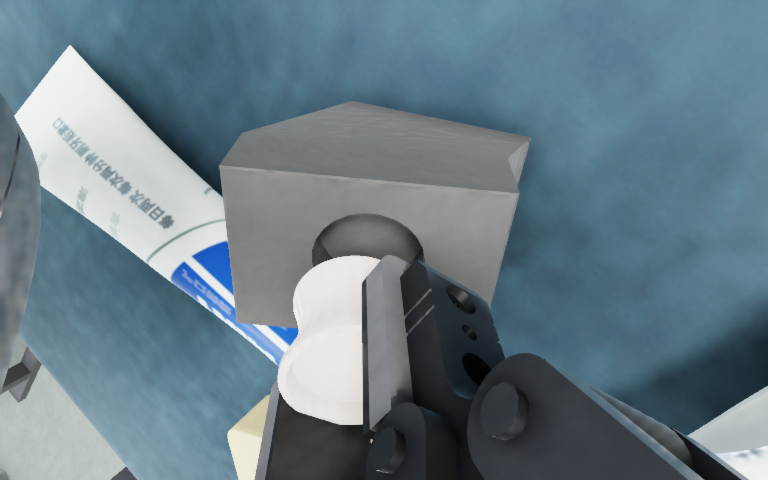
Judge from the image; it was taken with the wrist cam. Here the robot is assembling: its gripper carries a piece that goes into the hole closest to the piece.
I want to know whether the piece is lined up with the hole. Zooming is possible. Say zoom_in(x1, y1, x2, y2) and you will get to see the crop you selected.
zoom_in(210, 180, 460, 430)
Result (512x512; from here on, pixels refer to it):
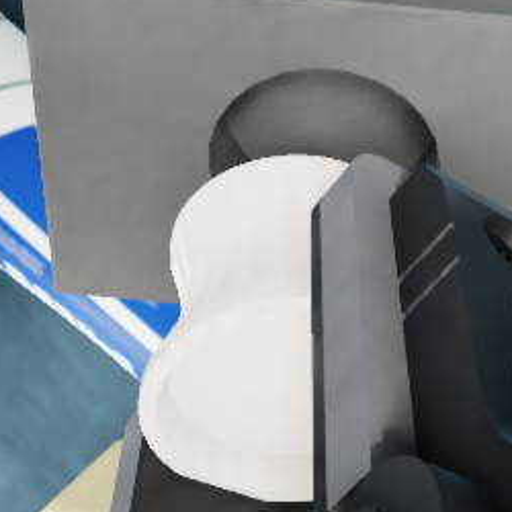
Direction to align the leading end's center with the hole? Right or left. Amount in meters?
right, 0.0024 m
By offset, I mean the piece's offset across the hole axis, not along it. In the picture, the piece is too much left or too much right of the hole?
Too much left
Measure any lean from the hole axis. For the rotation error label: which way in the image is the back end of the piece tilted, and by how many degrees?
Right, 9°
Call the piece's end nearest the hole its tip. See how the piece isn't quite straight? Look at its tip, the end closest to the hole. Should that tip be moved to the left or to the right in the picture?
Right
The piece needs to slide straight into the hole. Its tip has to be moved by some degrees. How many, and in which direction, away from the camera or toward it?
3 degrees, away from the camera.
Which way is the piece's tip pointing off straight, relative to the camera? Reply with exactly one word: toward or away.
toward
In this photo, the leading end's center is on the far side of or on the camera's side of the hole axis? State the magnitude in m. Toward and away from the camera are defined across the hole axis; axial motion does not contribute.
0.0000 m
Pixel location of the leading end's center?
(291, 246)
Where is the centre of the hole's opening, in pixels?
(323, 167)
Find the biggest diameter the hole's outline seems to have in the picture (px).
233 px
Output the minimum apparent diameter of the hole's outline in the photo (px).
186 px
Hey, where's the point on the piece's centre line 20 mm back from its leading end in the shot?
(301, 392)
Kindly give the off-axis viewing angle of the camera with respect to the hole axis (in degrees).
37 degrees
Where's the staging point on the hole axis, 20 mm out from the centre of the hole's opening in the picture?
(309, 278)
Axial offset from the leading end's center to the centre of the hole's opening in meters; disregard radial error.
0.0154 m
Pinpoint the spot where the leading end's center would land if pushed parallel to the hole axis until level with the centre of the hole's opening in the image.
(304, 164)
